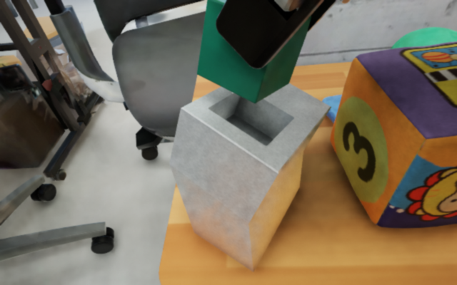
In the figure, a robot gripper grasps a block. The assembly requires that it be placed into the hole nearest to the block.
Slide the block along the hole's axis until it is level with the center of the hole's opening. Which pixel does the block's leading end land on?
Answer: (235, 105)
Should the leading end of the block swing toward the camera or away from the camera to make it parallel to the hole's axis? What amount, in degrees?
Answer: Away, 3 deg
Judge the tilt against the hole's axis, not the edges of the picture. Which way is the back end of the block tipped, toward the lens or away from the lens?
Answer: Away from the lens
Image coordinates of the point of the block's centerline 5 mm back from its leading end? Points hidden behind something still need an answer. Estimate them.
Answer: (247, 68)
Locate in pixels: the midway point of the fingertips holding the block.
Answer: (267, 33)
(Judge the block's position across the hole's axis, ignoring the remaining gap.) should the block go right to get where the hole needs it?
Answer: yes
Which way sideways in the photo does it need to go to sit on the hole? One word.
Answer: right
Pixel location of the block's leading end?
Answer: (244, 79)
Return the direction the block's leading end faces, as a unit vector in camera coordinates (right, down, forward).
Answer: [-0.19, 0.78, 0.60]
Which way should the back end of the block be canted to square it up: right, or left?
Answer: It should be canted right.
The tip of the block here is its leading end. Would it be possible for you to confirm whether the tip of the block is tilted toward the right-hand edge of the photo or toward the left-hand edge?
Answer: It is tilted toward the right-hand edge.
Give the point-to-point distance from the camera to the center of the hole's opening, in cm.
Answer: 13.0 cm
